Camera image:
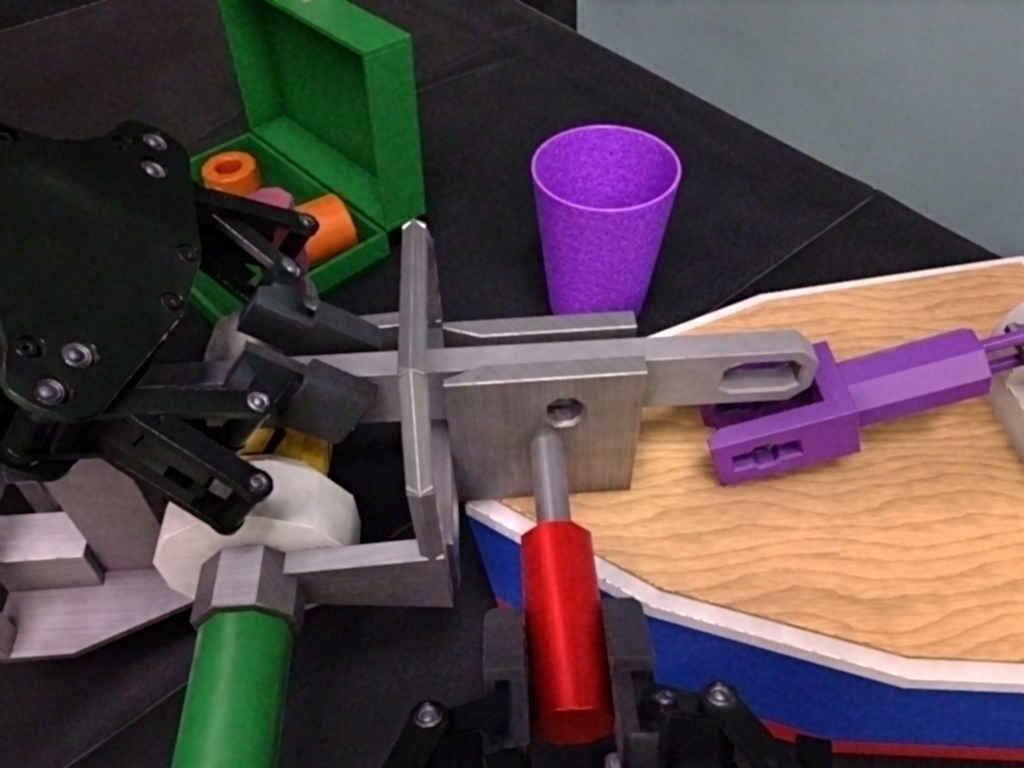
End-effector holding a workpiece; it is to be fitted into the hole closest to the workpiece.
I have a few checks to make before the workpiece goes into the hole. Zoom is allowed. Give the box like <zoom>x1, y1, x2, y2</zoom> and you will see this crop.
<zoom>460, 360, 630, 530</zoom>
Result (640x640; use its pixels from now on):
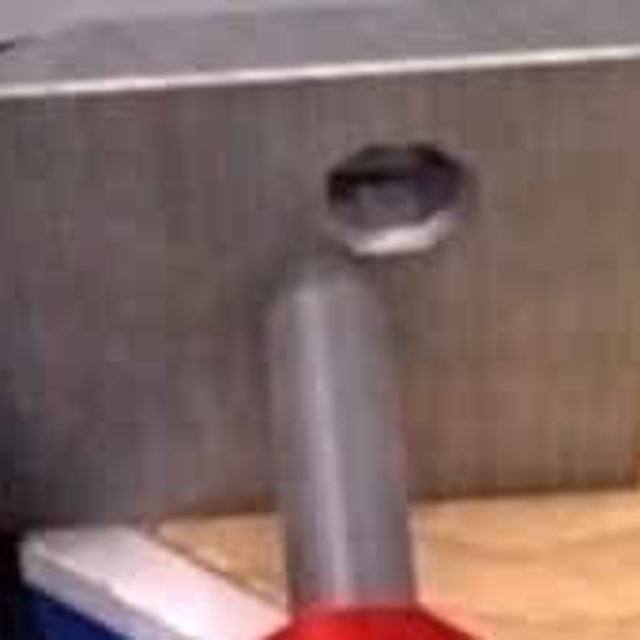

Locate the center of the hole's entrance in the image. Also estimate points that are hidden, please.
(396, 197)

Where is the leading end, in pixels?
(321, 273)

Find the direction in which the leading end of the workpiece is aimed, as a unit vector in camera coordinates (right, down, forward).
[-0.04, -0.70, 0.71]

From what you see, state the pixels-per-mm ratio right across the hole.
14.8

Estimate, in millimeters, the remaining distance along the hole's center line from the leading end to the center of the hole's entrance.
2 mm

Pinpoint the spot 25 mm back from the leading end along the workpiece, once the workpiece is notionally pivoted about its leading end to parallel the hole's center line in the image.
(355, 586)

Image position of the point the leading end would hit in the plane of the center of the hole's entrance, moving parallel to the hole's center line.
(318, 247)

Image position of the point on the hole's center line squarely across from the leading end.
(399, 223)

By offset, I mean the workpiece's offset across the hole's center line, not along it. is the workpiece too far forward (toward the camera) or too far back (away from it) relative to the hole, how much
too far back, 4 mm

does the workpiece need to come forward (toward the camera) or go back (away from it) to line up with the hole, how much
forward, 4 mm

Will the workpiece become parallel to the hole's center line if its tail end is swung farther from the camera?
Yes

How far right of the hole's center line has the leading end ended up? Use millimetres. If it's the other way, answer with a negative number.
-6

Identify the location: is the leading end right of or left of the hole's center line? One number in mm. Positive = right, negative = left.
-6
